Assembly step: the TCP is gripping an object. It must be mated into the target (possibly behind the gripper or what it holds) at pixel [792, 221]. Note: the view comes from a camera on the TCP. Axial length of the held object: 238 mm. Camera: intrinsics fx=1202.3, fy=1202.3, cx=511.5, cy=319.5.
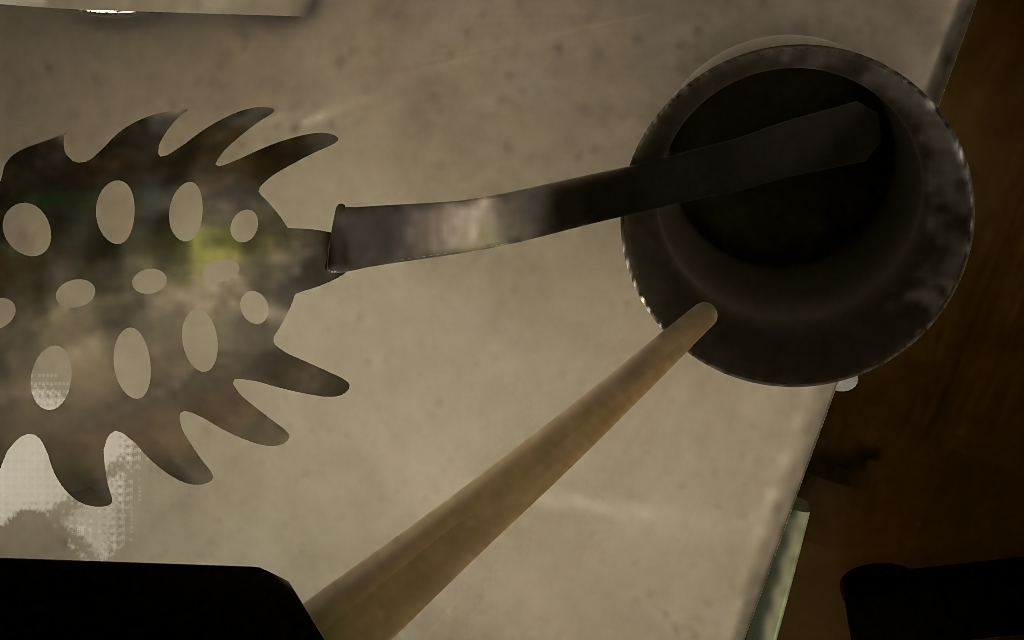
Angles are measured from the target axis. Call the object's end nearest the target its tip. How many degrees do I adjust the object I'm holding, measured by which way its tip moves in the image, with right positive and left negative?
-6°
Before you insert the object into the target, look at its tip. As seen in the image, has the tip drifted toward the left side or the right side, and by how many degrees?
The right side, 6 degrees
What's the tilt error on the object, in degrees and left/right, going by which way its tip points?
6° right
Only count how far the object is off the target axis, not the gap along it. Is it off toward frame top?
No
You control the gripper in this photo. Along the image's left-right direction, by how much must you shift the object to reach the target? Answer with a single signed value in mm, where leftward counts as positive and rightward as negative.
-18.5 mm
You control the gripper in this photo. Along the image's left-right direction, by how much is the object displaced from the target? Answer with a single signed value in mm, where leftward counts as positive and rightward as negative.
+18.5 mm
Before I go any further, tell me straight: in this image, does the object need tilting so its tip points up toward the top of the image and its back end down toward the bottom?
Yes
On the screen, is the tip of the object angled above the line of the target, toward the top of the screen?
No
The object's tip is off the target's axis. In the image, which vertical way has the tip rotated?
Down
